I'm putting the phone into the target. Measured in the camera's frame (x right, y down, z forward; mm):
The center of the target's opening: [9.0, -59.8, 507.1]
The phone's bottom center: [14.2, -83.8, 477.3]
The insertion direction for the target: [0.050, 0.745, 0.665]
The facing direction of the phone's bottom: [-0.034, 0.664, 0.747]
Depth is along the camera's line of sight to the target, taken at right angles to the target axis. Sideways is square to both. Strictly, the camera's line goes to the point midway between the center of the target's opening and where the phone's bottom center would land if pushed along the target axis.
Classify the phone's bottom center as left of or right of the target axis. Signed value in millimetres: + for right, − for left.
7

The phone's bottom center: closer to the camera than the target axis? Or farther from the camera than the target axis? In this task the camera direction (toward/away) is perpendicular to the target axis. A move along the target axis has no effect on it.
closer

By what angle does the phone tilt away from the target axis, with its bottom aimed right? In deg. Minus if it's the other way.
-5

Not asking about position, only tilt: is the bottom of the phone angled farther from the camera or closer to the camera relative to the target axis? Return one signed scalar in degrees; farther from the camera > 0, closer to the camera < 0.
7
